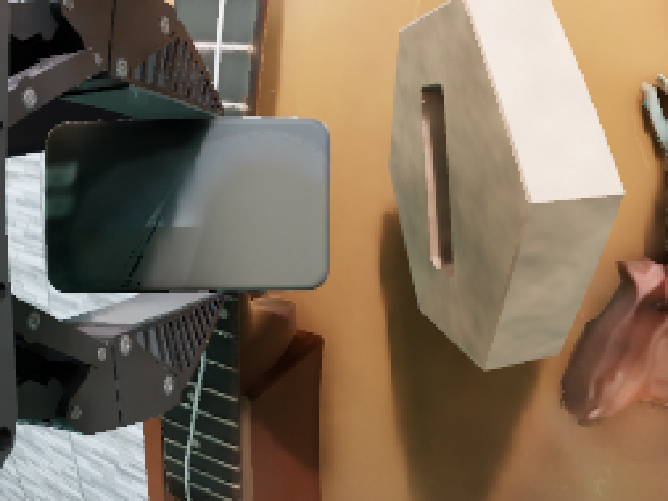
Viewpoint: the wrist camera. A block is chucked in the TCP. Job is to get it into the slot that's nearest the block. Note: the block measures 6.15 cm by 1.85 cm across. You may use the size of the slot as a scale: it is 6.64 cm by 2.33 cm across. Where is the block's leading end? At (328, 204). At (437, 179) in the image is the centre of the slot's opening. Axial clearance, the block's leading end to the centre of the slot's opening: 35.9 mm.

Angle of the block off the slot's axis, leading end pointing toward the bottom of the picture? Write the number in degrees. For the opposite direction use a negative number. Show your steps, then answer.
Leading end at (328, 204)
50 mm back along its center line: (191, 205)
If it were straight, that would be at (191, 222)
The difference has a component of 16.9 px toward the top of the picture
At about 2.79 px/mm, that's 16.9 / 2.79 = 6.1 mm
Its back end leans asin(6.1 / 50) = 7° that way, so its leading end points toward the bottom of the picture
=> +7
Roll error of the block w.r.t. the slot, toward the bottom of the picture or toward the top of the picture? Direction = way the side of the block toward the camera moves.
up
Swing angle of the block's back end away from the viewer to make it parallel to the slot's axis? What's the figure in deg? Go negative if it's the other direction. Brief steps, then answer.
If it were straight, the block would be seen about 82° from end-on
It's seen about 85° from end-on
Its back end leans 85 - 82 = 3° away from the viewer, so its leading end points toward the viewer
=> -3
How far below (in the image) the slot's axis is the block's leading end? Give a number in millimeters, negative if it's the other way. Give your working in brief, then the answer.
Leading end at (328, 204), slot at (437, 179)
Gap along the axis ≈ 35.9 mm
Pushed straight in, it lands at (422, 193)
Its miss has a component of 12.3 px toward the bottom of the picture
Scale that way ≈ 2.75 px/mm
Offset = 12.3 / 2.75 = 4.5 mm
=> +4.5
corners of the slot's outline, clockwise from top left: (420, 86), (442, 81), (454, 279), (432, 264)
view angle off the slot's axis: 71°
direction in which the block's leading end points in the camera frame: [0.98, -0.01, 0.21]
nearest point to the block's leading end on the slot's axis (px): (335, 190)
